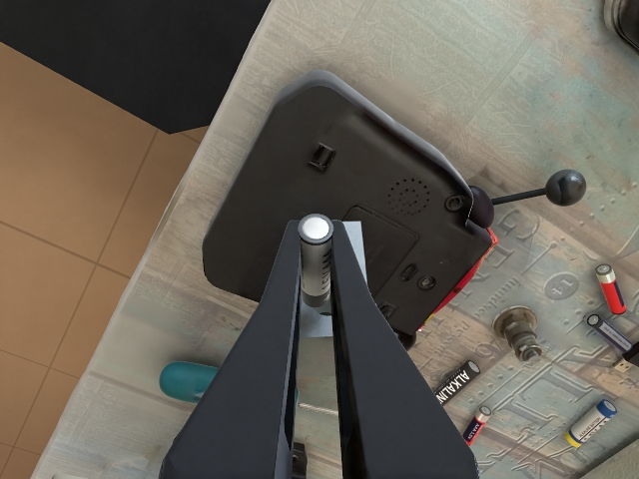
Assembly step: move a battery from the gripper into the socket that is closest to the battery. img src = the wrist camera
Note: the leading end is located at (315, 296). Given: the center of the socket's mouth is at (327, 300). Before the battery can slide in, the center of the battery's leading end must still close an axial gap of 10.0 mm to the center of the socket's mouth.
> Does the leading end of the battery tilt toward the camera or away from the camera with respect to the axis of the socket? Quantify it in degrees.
1 degree toward

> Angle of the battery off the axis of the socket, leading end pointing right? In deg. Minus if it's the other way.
1

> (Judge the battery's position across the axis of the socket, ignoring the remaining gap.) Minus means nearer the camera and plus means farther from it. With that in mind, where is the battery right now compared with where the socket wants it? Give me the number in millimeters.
-3 mm

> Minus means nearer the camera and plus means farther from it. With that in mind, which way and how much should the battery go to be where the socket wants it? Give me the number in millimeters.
+3 mm

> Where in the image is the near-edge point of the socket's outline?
(327, 315)

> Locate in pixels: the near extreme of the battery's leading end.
(314, 309)

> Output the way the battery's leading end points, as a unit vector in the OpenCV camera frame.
[-0.01, 0.54, 0.84]

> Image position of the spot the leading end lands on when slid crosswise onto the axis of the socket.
(328, 288)

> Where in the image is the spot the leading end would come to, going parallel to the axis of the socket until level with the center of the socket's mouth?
(315, 308)

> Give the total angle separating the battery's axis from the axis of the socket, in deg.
1
